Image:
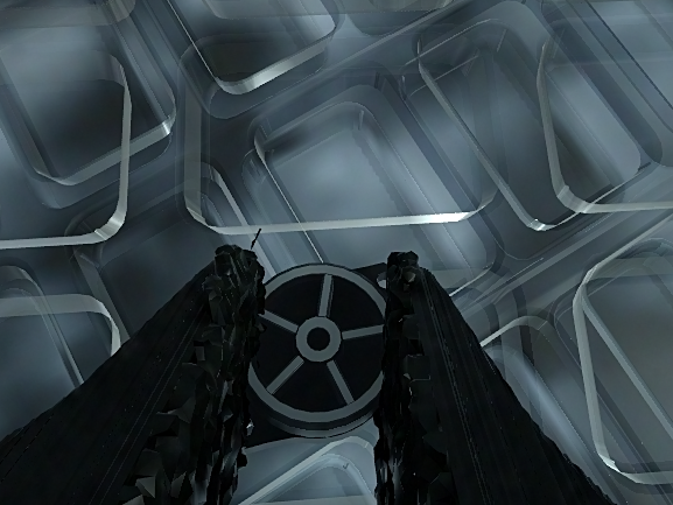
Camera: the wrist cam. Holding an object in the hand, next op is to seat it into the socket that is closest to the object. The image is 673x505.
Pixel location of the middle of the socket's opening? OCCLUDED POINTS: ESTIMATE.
(354, 385)
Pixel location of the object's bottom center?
(318, 356)
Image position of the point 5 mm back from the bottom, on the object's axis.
(318, 343)
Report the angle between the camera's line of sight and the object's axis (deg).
16 degrees
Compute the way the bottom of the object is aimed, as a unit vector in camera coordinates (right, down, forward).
[-0.05, 0.58, 0.81]
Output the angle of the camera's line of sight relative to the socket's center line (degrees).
4 degrees
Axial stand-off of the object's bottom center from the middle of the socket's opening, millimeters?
Hard to tell from nearly end-on: roughly 0 to 11 mm. A side view would settle it.
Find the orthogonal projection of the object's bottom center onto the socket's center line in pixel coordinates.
(355, 383)
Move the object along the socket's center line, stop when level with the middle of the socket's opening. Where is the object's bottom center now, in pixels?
(318, 358)
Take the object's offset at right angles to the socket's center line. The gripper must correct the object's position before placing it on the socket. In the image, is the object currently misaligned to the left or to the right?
To the left
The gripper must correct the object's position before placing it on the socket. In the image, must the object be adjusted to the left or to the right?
To the right
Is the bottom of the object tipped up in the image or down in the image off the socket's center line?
down
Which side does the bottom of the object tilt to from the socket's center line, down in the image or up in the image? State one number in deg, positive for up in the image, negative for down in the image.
-11
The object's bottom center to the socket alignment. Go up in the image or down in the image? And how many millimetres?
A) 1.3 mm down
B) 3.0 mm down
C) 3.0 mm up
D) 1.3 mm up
B
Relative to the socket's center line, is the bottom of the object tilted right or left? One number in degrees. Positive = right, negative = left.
-1
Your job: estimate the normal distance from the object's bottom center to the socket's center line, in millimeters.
5.3 mm
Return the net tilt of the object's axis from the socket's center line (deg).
11 degrees
